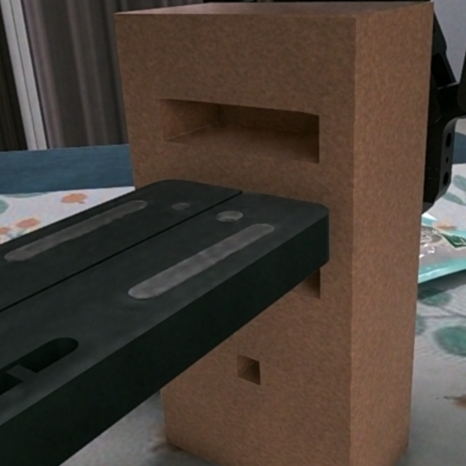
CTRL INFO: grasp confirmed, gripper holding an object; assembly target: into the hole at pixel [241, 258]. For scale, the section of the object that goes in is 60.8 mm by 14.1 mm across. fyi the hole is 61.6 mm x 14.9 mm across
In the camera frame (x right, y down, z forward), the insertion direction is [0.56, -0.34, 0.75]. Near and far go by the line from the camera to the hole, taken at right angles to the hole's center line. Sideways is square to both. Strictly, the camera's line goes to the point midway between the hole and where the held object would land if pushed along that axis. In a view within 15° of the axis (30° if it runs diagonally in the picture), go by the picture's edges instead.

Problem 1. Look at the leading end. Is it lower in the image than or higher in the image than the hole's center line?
Higher
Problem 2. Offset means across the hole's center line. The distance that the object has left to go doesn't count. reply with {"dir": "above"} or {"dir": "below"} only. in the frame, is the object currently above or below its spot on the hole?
{"dir": "above"}
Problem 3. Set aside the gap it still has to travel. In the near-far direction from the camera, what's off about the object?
It's too near the camera.
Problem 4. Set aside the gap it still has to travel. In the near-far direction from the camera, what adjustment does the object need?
Move it farther from the camera.
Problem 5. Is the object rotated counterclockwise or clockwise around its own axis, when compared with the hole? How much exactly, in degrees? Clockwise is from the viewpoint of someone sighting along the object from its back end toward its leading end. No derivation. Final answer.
0.7° counterclockwise
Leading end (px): x=246, y=212
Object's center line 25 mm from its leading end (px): x=190, y=243
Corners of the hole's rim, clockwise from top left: x=172, y=222, x=320, y=257, x=320, y=299, x=175, y=259
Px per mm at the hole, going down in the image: 2.9
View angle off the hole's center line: 44.3°
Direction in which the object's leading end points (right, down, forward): [0.57, -0.34, 0.75]
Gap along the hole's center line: 17.2 mm
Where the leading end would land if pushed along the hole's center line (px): x=279, y=195
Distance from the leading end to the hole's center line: 30.2 mm
